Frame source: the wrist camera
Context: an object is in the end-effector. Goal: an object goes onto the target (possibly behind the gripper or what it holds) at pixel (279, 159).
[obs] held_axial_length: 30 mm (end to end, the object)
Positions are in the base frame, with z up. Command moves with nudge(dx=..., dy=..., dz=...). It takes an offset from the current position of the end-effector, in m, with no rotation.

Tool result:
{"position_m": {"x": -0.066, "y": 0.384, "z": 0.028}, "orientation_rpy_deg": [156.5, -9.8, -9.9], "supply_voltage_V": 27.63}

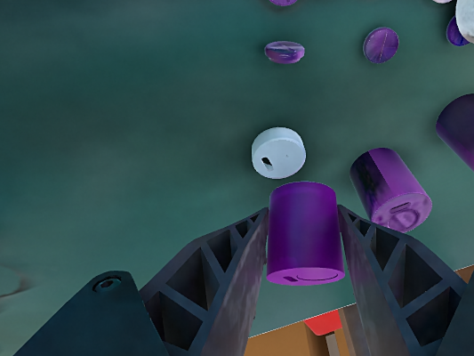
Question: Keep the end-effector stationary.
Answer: nudge(dx=0.000, dy=0.000, dz=0.000)

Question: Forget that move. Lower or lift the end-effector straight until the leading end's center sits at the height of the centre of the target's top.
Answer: nudge(dx=0.000, dy=0.000, dz=-0.013)
